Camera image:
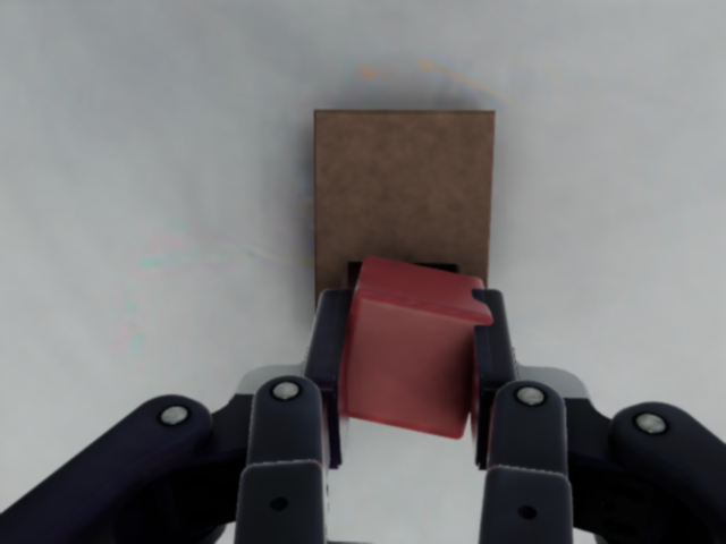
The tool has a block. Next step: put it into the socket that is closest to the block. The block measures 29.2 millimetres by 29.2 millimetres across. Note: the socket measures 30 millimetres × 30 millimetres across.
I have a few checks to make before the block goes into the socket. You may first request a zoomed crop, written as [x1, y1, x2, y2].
[290, 190, 530, 430]
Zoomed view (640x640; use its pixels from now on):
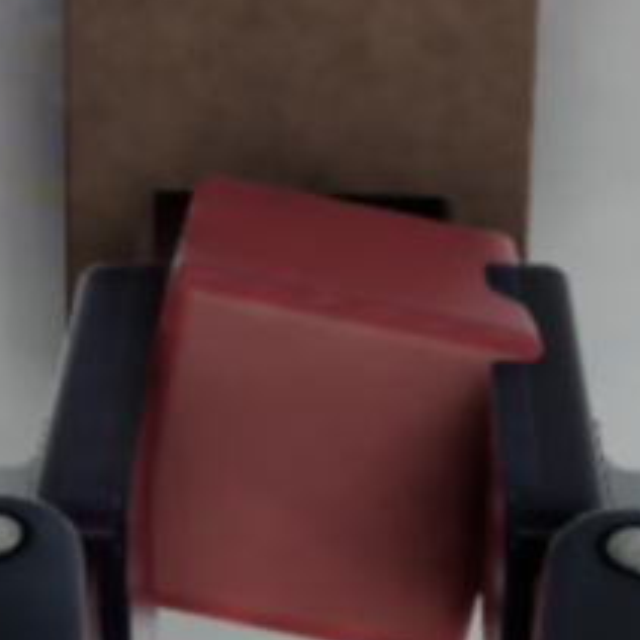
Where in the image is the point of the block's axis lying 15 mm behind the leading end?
[321, 408]
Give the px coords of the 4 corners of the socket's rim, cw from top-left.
[137, 189], [453, 196], [442, 498], [136, 488]
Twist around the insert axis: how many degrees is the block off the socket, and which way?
10.9°, clockwise
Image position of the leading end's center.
[323, 347]
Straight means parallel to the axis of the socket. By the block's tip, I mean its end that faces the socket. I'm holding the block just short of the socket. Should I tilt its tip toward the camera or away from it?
Away from the camera.
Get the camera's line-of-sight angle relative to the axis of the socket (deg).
15.5
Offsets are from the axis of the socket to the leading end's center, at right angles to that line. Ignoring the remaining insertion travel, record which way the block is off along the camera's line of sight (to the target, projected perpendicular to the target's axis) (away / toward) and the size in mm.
Toward, 2 mm
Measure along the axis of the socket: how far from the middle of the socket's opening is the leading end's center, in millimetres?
7 mm
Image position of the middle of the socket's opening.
[291, 345]
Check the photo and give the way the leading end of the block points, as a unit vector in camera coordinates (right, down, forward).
[0.07, -0.28, 0.96]
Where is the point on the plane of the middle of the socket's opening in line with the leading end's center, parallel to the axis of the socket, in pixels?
[324, 328]
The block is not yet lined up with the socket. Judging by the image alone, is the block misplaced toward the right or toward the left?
Toward the right
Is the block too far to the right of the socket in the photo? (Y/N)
Y
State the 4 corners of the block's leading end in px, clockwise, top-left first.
[199, 167], [516, 232], [442, 520], [141, 457]
